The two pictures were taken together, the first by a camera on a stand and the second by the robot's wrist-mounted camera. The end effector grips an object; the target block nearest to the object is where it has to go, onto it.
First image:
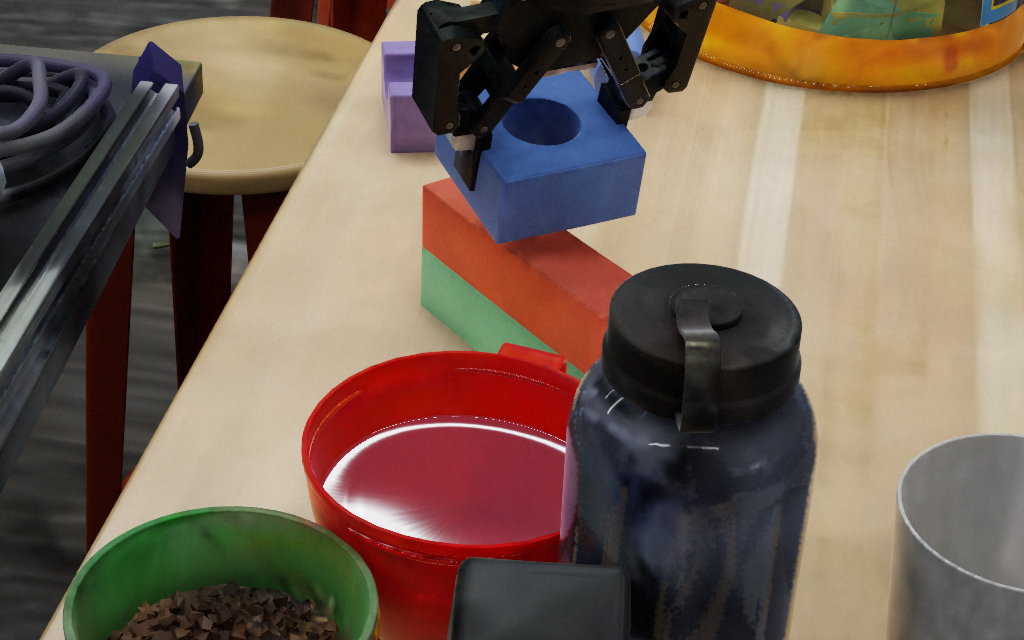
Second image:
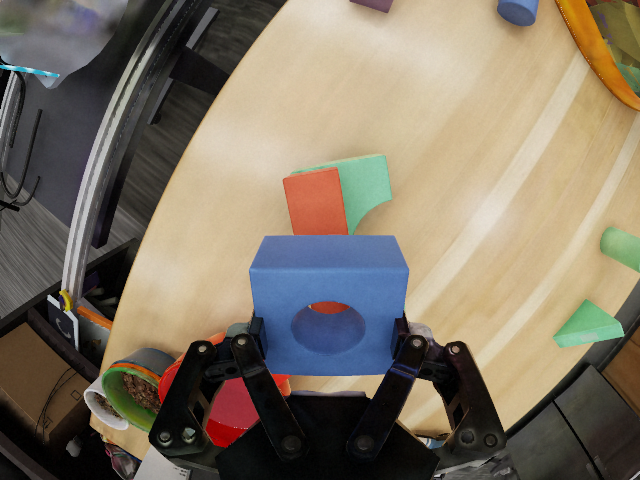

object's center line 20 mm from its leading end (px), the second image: (329, 310)
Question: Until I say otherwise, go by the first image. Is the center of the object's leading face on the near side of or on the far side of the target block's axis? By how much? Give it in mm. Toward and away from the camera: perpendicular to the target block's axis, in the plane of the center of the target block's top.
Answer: 4.5 mm to the far side
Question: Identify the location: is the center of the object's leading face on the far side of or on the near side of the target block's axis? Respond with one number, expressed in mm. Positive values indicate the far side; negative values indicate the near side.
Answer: 4.5
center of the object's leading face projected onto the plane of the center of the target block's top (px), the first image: (531, 232)
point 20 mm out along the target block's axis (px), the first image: (538, 203)
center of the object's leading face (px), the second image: (329, 289)
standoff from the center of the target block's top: 27.7 mm
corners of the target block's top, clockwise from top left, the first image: (420, 184), (480, 165), (662, 295), (600, 319)
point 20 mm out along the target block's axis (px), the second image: (330, 291)
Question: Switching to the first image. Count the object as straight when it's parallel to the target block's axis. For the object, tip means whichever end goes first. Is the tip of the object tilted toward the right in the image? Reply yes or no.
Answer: no
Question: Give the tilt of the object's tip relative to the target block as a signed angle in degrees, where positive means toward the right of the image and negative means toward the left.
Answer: -4°
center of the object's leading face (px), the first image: (533, 184)
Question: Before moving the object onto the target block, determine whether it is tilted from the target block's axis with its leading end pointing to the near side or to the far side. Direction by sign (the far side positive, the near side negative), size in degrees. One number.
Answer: 8
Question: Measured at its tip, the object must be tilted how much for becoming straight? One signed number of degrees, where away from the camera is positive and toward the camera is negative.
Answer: -8°
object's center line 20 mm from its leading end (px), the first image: (538, 151)
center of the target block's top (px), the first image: (536, 237)
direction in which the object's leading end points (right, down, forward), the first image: [-0.10, 0.75, 0.65]
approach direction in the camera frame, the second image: [0.03, -0.29, 0.95]
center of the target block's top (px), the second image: (330, 279)
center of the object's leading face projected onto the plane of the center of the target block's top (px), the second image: (329, 272)
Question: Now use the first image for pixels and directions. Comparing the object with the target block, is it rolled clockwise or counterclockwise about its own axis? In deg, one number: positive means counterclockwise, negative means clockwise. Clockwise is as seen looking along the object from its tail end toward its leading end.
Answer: -11
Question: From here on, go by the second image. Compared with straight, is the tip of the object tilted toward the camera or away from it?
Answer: The tip is tilted 9° toward the camera.
